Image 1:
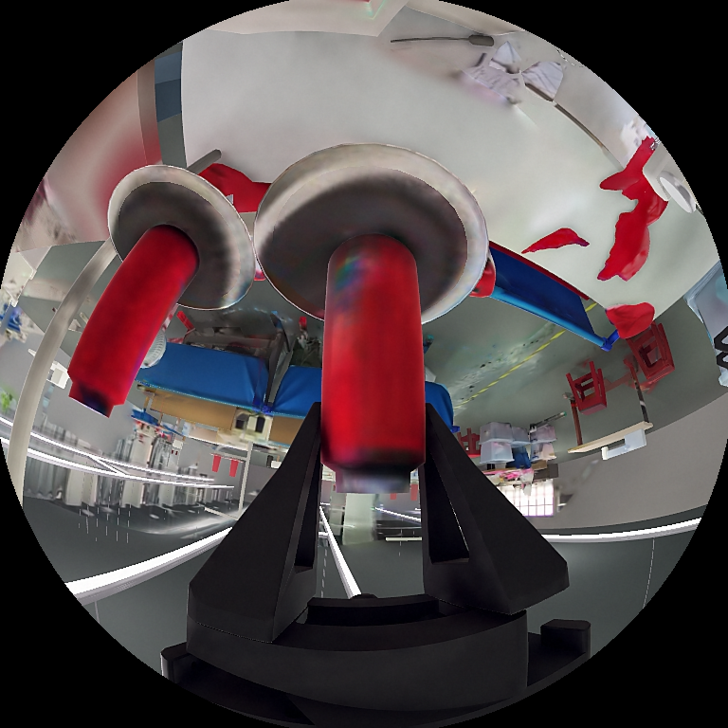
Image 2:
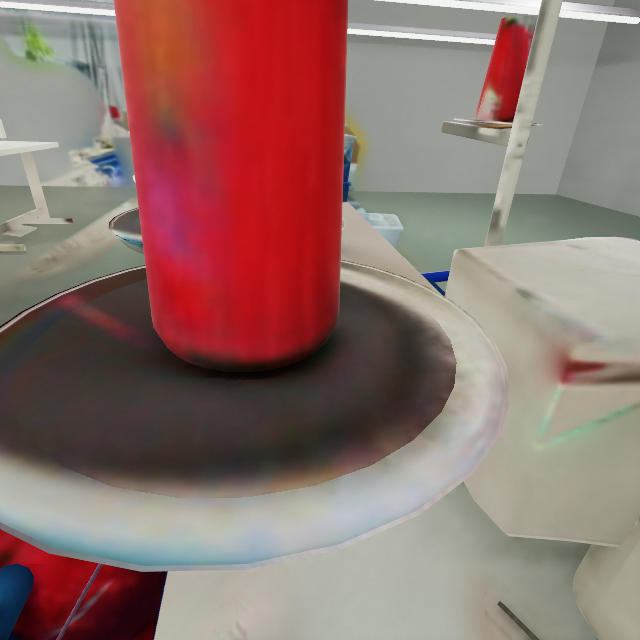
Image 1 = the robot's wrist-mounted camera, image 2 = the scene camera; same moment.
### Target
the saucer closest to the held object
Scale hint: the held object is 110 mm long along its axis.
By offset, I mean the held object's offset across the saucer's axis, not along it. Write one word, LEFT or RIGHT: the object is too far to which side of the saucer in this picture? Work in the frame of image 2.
LEFT

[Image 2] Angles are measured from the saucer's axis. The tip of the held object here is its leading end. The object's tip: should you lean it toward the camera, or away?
toward

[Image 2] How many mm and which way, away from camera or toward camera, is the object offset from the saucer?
2.7 mm toward the camera.

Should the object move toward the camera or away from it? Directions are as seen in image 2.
away
